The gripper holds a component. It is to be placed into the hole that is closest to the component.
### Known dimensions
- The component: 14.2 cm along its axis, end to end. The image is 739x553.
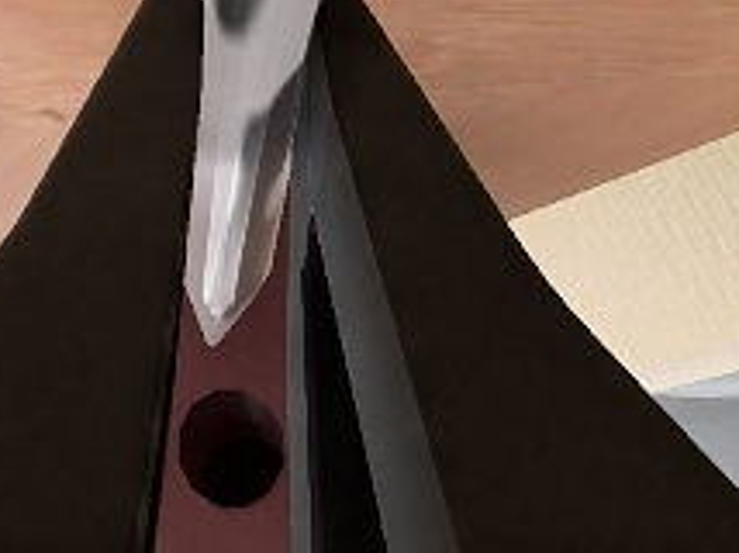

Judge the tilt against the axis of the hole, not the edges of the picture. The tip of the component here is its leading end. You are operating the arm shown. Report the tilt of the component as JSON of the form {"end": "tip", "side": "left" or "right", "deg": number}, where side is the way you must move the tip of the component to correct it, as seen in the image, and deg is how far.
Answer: {"end": "tip", "side": "right", "deg": 9}

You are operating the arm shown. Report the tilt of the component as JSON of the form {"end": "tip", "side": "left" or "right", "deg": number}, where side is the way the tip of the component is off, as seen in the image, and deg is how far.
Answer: {"end": "tip", "side": "left", "deg": 9}

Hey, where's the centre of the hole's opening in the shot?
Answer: [231, 446]

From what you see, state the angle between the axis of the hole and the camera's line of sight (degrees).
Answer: 10

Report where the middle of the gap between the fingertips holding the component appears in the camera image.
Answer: [250, 45]

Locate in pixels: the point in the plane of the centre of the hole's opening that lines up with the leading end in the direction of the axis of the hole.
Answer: [225, 379]

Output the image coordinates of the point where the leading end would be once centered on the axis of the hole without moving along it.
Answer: [218, 414]

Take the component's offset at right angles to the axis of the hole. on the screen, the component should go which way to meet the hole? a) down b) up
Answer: a

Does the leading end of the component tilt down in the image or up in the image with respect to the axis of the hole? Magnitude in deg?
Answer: 11 degrees down

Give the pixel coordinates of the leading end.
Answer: [212, 341]
